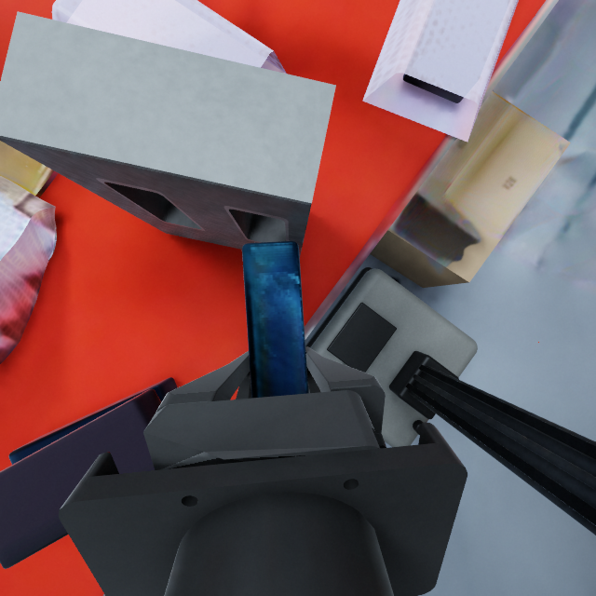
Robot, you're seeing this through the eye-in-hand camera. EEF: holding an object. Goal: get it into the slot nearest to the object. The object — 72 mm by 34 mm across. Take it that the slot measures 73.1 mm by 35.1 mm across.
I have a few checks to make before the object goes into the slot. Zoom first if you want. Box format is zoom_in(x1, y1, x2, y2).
zoom_in(100, 140, 410, 450)
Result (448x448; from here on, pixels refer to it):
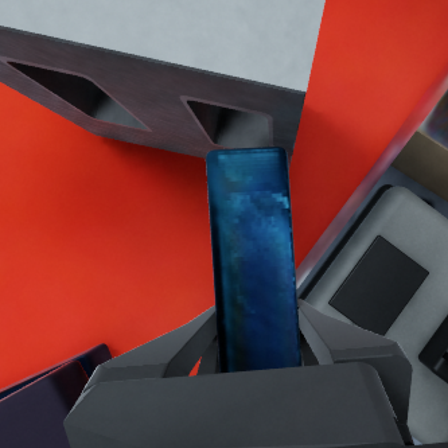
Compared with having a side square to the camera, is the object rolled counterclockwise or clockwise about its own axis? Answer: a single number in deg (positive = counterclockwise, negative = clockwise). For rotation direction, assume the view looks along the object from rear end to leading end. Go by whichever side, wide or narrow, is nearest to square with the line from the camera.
2
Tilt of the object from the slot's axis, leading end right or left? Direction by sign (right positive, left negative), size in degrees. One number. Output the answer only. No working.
-15
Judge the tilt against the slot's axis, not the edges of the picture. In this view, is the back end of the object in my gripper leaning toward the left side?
No
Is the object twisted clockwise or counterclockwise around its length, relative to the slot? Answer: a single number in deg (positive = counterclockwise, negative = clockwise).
-1
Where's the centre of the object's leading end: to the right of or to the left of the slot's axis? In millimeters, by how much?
10.1 mm right
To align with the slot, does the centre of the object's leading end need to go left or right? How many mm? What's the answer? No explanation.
10.1 mm left
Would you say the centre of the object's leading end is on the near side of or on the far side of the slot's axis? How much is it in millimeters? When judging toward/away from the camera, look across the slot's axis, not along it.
Hard to tell from this view: probably between 10.0 mm to the near side and 2.0 mm to the far side. A closer look or another angle would help.
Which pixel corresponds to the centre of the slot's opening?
(235, 132)
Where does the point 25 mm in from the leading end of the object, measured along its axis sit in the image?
(253, 212)
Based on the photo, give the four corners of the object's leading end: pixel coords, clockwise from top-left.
(205, 148), (285, 144), (279, 172), (225, 175)
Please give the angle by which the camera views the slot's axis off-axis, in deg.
76
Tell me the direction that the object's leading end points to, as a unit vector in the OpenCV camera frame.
[-0.07, -1.00, 0.00]
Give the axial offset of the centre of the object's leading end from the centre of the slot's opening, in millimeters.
14.2
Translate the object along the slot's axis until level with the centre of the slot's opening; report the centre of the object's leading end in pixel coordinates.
(255, 135)
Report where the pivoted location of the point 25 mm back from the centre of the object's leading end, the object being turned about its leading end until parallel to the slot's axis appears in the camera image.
(239, 211)
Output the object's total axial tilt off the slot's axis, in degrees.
16
